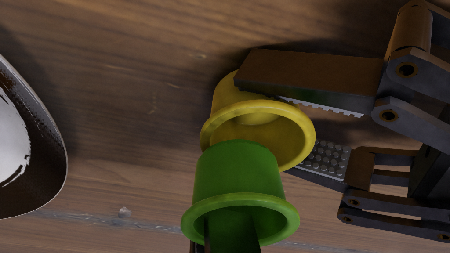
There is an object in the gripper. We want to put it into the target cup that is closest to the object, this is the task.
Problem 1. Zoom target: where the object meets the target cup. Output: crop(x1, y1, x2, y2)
crop(120, 40, 330, 250)
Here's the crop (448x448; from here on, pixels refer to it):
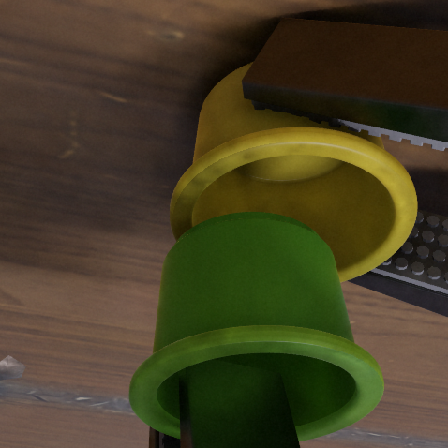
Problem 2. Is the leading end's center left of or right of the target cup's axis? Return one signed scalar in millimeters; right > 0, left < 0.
-10
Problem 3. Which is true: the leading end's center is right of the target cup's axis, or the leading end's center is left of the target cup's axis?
Left
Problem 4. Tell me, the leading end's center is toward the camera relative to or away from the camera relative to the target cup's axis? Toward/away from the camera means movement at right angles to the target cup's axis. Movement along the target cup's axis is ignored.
Away
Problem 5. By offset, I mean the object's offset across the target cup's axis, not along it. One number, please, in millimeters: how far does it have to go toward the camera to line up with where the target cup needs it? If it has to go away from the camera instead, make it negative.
+10 mm
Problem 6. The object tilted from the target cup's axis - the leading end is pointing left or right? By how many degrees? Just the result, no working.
Left, 2 deg
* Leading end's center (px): [247, 259]
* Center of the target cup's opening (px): [291, 226]
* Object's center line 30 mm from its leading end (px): [255, 382]
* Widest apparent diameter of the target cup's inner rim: 204 px
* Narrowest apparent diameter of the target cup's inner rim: 123 px
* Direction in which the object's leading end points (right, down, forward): [-0.03, -0.75, 0.66]
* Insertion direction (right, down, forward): [0.00, -0.75, 0.66]
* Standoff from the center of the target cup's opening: 2 mm
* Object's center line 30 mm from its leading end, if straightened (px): [250, 382]
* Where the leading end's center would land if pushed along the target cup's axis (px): [247, 253]
